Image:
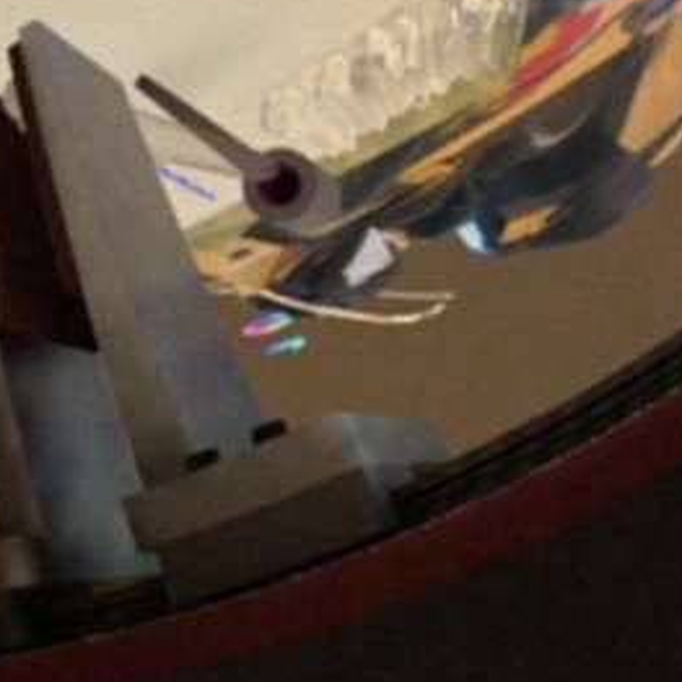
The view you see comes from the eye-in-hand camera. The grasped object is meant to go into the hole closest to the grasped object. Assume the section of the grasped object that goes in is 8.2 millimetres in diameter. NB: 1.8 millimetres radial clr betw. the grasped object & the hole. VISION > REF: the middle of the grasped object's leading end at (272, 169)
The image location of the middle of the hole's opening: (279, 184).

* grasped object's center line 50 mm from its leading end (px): (207, 152)
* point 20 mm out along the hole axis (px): (261, 175)
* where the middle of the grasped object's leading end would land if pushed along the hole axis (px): (274, 170)
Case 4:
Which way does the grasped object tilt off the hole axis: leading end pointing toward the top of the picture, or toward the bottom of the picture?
up
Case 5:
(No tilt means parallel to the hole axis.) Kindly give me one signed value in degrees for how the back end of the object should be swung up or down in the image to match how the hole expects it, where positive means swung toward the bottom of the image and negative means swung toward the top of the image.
-3.1°
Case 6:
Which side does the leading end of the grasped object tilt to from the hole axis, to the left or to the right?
right
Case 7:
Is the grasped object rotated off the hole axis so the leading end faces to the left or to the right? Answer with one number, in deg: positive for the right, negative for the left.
4.1
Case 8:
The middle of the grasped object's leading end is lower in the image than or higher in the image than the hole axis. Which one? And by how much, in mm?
higher, 4.1 mm
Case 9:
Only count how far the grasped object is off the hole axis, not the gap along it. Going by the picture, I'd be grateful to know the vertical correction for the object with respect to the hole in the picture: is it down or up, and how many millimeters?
Down, 4.1 mm
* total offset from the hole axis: 4.3 mm
